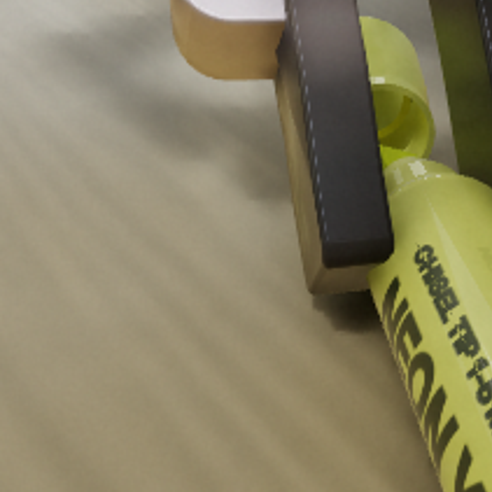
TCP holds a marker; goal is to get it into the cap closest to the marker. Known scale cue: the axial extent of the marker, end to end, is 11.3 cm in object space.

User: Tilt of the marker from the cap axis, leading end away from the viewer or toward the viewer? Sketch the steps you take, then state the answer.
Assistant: If it were straight, the marker would be seen about 27° from end-on
It's seen about 29° from end-on
Its tail end leans 29 - 27 = 2° away from the viewer, so its leading end points toward the viewer
Answer: Toward
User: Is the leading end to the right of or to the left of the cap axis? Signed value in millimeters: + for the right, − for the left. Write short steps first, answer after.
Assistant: Leading end at (385, 155), cap at (379, 136)
Gap along the axis ≈ 6.0 mm
Pushed straight in, it lands at (379, 135)
Its miss has a component of 0.4 px to the left
Scale that way ≈ 7.66 px/mm
Offset = 0.4 / 7.66 = 0.1 mm
Answer: -0.1
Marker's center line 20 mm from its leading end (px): (424, 234)
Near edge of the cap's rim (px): (364, 92)
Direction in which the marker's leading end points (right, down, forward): [-0.17, -0.32, 0.93]
